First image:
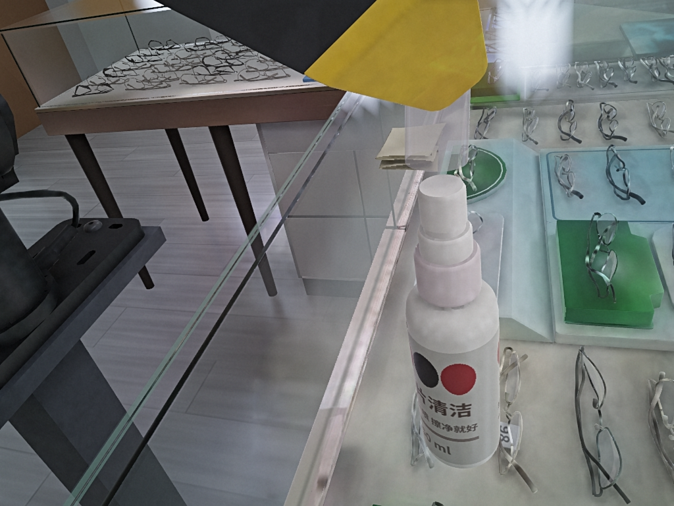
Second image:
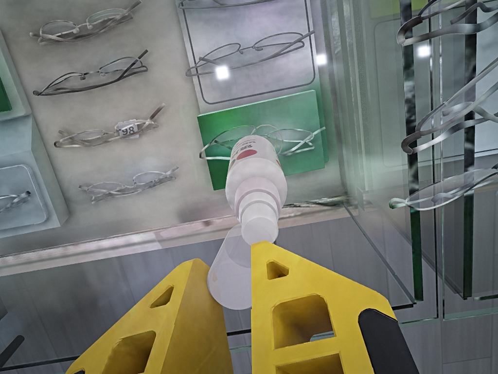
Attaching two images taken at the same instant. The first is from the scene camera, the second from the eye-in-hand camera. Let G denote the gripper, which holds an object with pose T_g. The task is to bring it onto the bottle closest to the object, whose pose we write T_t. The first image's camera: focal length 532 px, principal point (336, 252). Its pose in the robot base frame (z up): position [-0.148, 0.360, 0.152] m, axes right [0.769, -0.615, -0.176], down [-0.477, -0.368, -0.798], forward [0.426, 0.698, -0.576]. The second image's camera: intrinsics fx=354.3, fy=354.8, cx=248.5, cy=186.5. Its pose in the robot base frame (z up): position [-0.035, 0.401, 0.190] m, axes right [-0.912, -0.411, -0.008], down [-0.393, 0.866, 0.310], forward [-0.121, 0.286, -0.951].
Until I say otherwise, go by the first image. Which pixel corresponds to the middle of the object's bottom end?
(436, 160)
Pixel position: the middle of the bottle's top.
(441, 184)
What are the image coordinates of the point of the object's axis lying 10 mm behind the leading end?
(436, 123)
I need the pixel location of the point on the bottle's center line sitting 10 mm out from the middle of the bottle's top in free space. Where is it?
(438, 150)
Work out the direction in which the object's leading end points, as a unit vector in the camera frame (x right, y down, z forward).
[0.08, 0.87, 0.49]
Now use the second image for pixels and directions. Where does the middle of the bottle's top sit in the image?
(259, 232)
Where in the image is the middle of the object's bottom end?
(249, 245)
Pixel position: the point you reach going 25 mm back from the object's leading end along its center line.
(234, 286)
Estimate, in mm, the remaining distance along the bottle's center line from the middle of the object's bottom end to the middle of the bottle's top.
5.1 mm
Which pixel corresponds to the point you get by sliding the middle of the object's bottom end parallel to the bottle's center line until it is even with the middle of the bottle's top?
(249, 238)
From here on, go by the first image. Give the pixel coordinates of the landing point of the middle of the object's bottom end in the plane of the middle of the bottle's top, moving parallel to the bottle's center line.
(437, 177)
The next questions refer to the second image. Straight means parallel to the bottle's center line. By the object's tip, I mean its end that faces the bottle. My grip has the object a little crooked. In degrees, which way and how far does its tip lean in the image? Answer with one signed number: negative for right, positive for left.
-8°
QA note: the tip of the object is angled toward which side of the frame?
Right
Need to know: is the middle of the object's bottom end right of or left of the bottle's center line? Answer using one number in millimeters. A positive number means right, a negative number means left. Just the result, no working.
-3.6
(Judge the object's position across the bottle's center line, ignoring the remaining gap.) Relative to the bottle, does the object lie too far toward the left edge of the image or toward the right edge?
It lies too far toward the left edge.
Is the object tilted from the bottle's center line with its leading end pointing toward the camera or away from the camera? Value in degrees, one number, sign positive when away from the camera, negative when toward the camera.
2
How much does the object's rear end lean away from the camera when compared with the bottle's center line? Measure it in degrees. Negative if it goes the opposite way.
-2
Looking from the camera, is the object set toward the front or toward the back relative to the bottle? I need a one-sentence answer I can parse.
It is set toward the back.
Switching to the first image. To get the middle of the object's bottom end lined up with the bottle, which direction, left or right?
right
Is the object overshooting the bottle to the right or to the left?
left
